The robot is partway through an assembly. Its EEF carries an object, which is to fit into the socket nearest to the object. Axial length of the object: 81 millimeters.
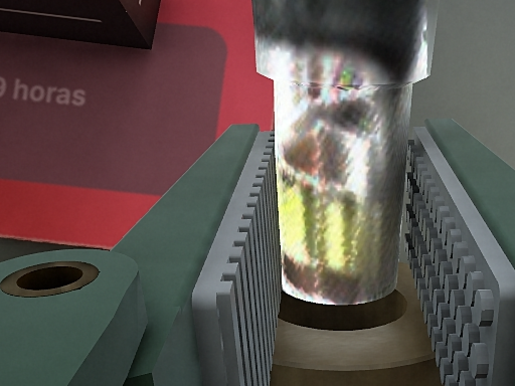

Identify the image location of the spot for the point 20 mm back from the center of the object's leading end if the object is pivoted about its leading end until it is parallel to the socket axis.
(341, 159)

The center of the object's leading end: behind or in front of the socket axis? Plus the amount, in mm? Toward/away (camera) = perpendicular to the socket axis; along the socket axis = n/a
6.3 mm in front

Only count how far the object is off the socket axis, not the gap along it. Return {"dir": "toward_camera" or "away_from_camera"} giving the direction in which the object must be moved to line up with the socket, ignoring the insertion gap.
{"dir": "away_from_camera"}

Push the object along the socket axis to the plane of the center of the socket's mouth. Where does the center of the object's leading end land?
(336, 313)

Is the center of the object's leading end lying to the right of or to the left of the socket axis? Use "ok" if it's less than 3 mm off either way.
ok

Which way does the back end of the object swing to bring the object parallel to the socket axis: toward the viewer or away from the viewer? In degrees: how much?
1° away

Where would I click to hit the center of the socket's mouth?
(334, 299)

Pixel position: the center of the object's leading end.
(337, 280)

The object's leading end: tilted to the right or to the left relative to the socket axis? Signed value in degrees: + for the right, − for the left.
+1
